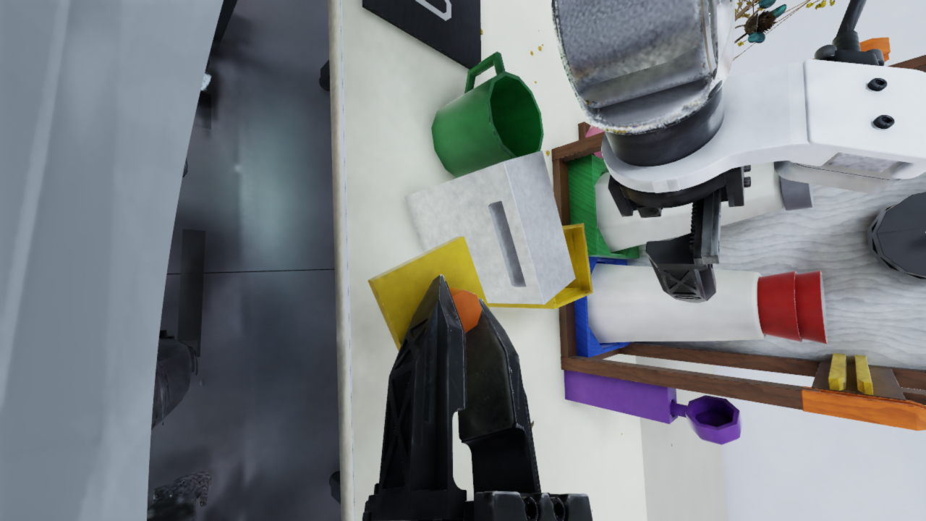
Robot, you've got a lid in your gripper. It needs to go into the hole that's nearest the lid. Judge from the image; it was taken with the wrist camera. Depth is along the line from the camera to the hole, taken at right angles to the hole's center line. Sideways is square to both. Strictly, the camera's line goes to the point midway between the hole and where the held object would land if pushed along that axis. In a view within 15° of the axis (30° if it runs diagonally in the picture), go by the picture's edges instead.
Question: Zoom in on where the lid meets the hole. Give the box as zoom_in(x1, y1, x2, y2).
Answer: zoom_in(350, 140, 610, 400)
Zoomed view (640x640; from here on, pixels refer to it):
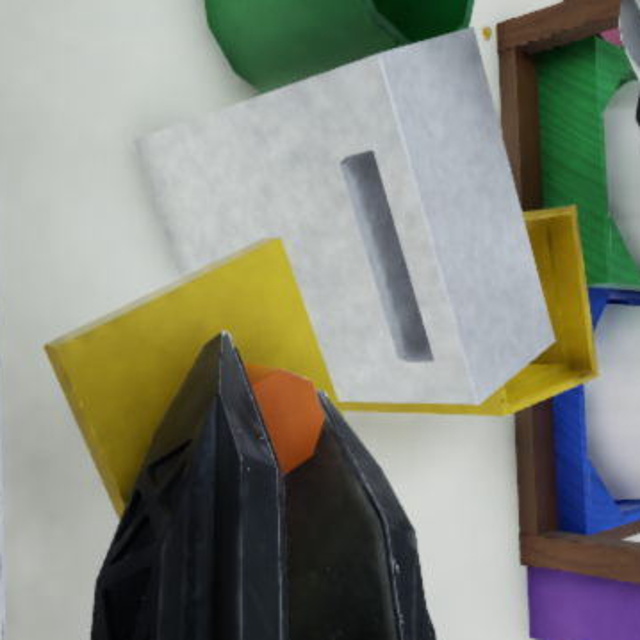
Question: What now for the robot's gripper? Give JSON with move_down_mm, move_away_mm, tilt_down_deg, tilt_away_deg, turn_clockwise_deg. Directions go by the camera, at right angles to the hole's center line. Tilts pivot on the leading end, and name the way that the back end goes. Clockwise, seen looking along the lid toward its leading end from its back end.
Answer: {"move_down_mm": -7.7, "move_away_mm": 0.5, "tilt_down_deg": 0, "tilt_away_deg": -11, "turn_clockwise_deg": -1}
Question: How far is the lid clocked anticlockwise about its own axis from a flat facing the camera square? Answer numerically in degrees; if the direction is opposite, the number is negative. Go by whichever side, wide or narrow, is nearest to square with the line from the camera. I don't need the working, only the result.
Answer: -21
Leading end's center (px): (309, 349)
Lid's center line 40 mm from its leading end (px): (131, 453)
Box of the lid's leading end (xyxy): [260, 237, 358, 455]
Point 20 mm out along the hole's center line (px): (328, 292)
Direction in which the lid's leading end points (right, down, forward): [0.76, -0.41, 0.50]
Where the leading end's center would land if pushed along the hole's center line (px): (406, 290)
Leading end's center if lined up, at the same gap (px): (287, 315)
